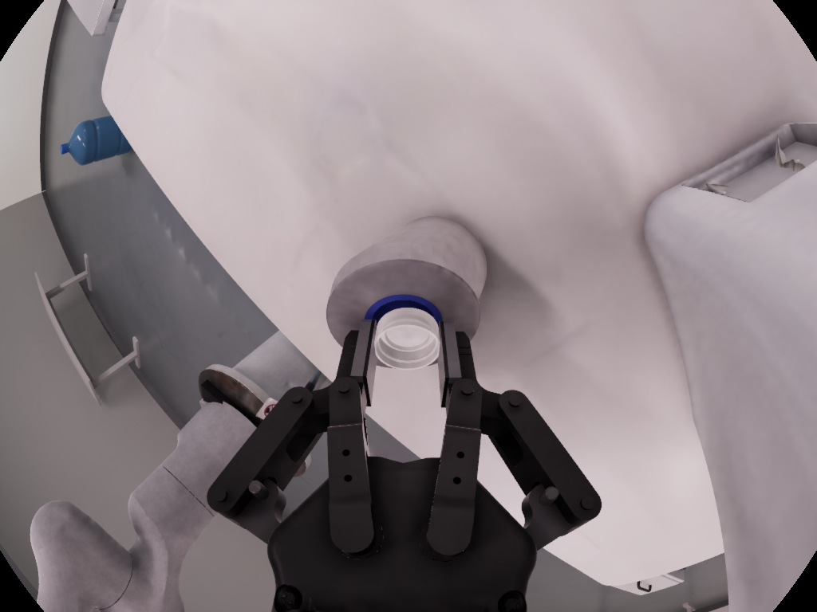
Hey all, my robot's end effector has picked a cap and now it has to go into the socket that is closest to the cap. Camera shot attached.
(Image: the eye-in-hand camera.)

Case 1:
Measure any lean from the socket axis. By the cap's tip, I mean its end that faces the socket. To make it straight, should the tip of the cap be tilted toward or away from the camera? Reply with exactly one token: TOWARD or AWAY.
TOWARD

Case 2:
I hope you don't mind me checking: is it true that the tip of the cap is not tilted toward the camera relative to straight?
Yes

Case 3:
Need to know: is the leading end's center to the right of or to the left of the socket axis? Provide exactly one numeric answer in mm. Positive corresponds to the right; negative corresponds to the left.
2

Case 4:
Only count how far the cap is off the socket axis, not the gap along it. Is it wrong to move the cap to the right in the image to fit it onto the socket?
Yes

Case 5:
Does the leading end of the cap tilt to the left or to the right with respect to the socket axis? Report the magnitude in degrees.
Right, 1°

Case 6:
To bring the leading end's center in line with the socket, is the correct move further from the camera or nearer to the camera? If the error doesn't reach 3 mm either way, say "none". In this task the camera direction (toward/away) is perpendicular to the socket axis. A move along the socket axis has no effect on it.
none
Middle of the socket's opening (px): (403, 323)
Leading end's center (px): (407, 330)
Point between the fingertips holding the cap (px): (407, 342)
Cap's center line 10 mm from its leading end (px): (407, 344)
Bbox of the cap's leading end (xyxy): [376, 306, 438, 350]
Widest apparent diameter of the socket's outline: 64 px
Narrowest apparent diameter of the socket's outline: 44 px
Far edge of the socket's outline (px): (403, 344)
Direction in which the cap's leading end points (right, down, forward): [0.01, -0.65, 0.76]
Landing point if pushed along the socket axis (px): (407, 326)
